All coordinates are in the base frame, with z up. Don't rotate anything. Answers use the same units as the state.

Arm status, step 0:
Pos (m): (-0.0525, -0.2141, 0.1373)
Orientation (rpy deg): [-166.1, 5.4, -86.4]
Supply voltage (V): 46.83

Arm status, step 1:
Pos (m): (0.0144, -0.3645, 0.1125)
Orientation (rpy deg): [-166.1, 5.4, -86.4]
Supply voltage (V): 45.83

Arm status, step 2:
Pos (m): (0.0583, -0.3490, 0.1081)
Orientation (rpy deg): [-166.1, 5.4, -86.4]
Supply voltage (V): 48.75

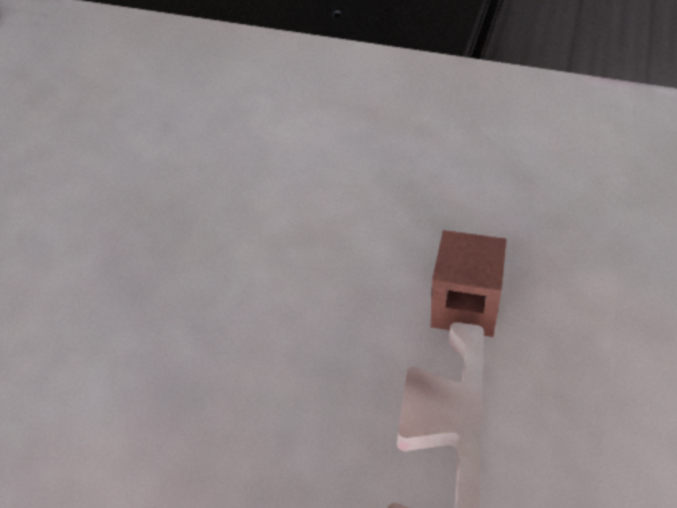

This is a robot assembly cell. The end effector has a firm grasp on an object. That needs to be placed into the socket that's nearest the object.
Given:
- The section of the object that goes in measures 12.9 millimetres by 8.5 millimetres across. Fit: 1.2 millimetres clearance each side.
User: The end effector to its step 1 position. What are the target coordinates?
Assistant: (0.0144, -0.3645, 0.1125)
